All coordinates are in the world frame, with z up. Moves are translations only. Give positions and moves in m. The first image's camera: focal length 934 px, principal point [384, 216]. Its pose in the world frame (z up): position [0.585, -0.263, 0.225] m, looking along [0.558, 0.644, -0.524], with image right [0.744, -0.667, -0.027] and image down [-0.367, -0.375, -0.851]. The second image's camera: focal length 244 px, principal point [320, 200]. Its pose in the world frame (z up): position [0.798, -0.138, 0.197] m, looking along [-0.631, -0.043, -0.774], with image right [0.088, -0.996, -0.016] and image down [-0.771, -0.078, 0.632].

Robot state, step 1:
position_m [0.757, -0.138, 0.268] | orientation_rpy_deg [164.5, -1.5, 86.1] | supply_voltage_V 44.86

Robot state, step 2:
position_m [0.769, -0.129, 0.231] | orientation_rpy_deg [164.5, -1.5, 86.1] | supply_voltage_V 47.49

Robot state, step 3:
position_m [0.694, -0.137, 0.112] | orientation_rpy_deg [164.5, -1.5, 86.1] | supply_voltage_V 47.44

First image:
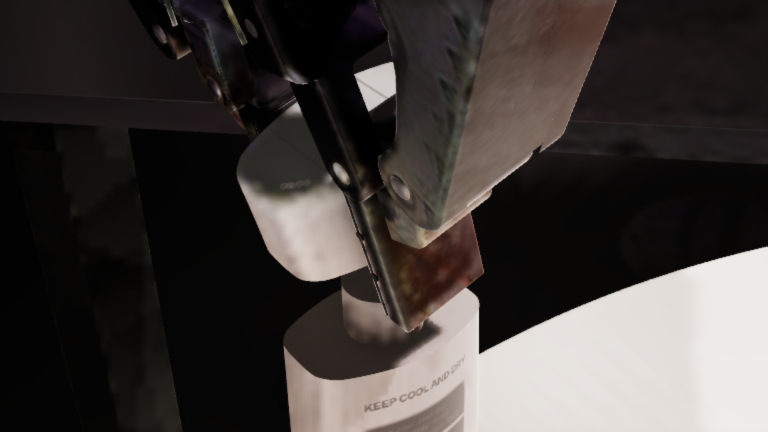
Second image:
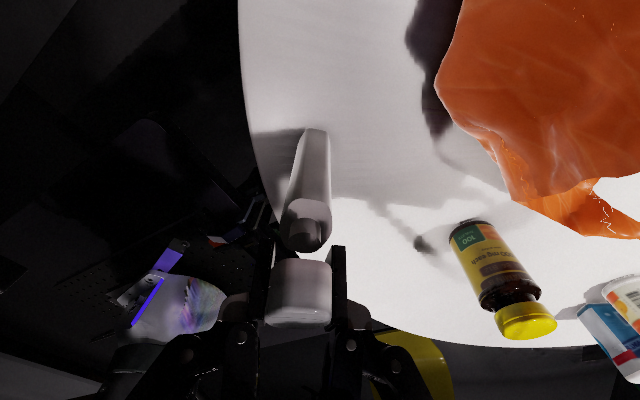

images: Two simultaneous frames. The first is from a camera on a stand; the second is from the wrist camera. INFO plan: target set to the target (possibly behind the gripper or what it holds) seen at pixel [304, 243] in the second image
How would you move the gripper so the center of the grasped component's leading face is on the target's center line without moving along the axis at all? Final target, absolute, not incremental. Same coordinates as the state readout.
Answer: [0.696, -0.137, 0.112]
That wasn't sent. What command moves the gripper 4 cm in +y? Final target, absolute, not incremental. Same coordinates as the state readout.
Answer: [0.694, -0.097, 0.112]
